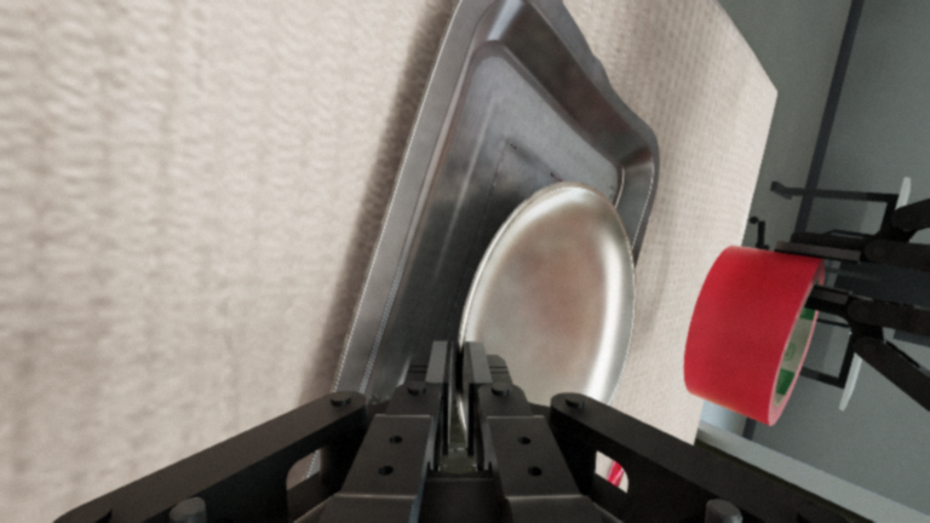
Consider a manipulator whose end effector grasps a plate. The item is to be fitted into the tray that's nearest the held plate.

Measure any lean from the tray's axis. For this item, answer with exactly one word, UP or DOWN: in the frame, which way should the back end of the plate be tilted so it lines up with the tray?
DOWN

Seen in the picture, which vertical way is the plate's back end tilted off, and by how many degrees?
Up, 5°

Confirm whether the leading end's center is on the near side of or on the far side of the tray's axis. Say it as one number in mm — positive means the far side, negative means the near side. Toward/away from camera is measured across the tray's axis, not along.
+7.6

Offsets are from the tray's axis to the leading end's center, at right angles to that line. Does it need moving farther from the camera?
No.
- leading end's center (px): x=545, y=327
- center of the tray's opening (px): x=527, y=320
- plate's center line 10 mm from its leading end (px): x=562, y=332
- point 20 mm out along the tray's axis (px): x=561, y=333
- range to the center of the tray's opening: 21.0 cm
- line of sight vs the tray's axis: 55°
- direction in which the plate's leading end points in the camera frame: [-0.69, -0.11, 0.72]
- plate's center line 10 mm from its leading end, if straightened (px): x=562, y=334
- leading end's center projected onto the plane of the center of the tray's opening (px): x=535, y=324
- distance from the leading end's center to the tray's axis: 7.6 mm
